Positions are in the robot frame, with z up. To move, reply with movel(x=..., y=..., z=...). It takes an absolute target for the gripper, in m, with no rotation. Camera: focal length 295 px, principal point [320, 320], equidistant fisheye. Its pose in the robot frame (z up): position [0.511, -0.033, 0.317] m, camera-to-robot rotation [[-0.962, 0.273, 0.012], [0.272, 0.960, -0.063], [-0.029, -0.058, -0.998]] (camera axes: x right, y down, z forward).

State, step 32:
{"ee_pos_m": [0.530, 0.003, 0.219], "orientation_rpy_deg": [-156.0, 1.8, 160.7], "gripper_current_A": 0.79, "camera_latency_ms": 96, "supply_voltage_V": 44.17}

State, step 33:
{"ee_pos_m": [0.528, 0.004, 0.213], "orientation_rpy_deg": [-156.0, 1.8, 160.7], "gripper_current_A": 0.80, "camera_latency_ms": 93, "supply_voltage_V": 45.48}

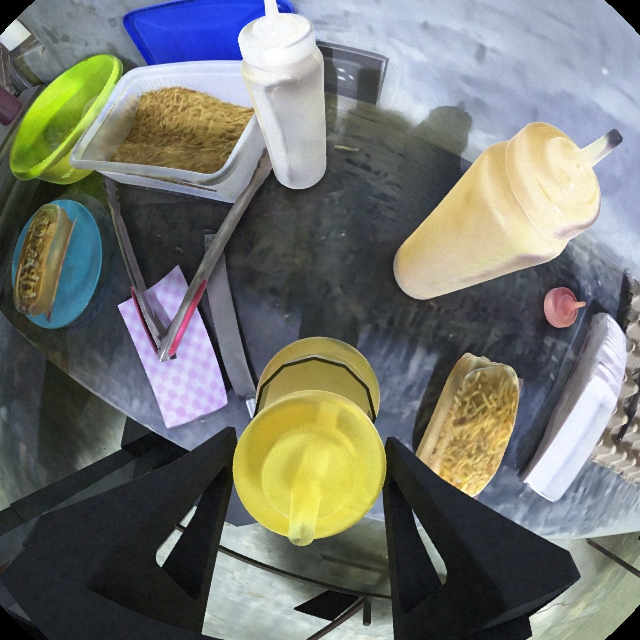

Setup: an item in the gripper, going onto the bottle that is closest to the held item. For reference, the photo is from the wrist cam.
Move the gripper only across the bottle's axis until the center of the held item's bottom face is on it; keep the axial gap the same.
movel(x=0.523, y=-0.010, z=0.213)
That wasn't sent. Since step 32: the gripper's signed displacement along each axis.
[-0.002, 0.001, -0.006]
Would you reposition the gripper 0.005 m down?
movel(x=0.528, y=0.004, z=0.208)
